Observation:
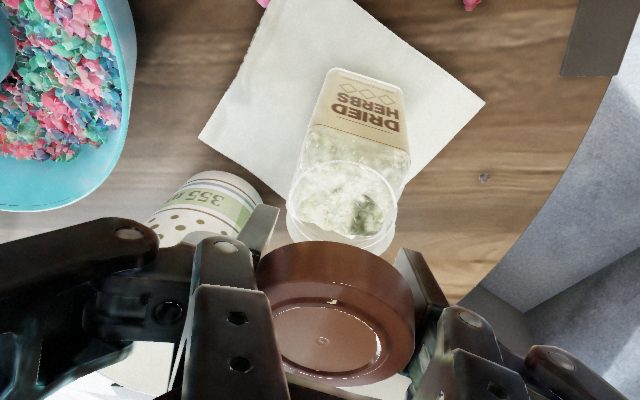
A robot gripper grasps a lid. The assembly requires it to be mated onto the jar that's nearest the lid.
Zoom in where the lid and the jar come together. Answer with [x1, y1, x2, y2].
[170, 90, 450, 370]
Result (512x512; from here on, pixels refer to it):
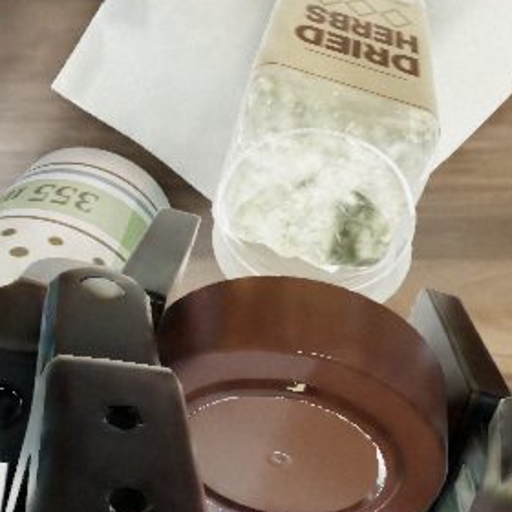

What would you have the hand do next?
Tilt the lid's tail end 2 degrees toward the viewer, pivoting on its leading end. Shift the lid 3 mm away from the viewer. Then guide it straight on.

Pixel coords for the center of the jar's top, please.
(310, 248)

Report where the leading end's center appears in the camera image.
(290, 386)

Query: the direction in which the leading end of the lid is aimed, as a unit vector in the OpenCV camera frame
[0.14, -0.60, 0.79]

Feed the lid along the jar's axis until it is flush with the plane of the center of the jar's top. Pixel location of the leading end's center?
(311, 237)

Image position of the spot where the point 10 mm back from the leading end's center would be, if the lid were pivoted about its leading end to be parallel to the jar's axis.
(282, 442)
